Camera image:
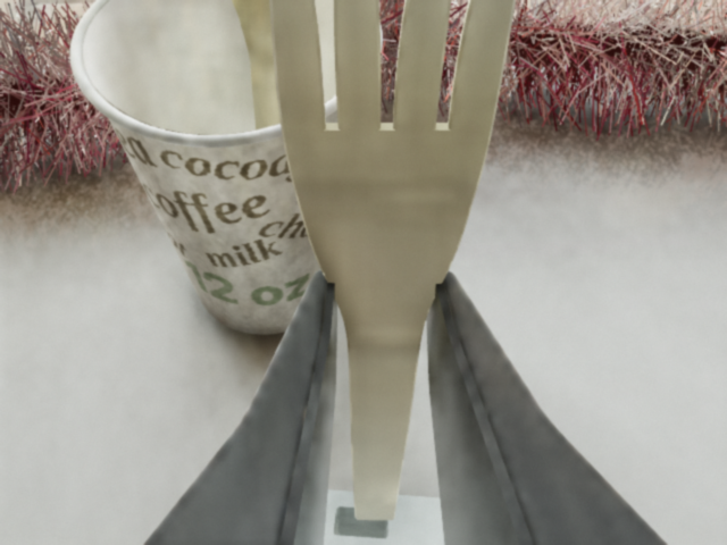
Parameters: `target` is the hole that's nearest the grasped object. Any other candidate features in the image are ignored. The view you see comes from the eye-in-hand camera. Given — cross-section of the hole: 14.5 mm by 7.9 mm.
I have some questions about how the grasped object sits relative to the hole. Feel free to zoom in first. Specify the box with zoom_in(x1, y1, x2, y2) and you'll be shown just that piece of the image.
zoom_in(320, 415, 450, 545)
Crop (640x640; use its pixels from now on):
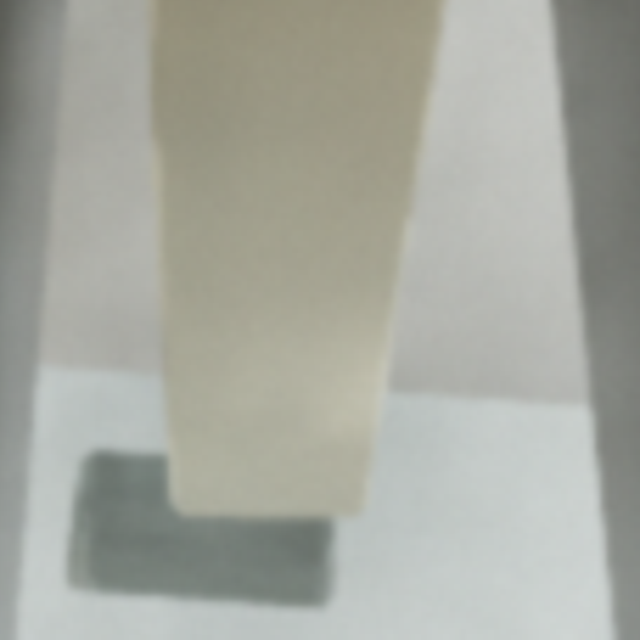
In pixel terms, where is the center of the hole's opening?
(203, 526)
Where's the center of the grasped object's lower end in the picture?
(269, 485)
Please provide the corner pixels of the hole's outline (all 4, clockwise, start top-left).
(78, 446), (340, 465), (333, 610), (64, 590)
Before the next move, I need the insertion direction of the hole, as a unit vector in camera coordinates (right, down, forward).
[0.00, 0.61, 0.80]
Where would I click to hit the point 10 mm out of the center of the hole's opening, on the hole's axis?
(203, 464)
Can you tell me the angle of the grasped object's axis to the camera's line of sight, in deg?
17 deg
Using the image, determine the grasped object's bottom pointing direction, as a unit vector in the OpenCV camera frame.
[0.00, 0.58, 0.82]
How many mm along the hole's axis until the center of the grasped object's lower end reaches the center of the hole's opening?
20.3 mm
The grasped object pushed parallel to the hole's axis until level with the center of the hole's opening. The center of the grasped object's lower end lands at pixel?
(264, 612)
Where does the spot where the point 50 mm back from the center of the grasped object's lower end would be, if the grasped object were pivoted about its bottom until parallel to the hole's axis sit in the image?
(288, 41)
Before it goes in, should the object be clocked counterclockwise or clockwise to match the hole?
clockwise
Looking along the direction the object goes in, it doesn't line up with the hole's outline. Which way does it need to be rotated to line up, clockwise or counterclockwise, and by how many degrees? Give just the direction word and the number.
clockwise 4
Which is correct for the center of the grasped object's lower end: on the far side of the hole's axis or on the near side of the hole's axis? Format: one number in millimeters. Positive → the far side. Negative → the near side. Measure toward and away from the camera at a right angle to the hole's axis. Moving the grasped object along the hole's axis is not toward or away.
-4.5
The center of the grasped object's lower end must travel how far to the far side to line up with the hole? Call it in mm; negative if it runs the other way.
4.5
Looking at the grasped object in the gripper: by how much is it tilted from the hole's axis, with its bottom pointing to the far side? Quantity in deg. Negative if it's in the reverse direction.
2
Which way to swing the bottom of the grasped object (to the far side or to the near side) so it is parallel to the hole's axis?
near side
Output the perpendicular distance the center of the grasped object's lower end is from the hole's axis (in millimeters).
5.6 mm
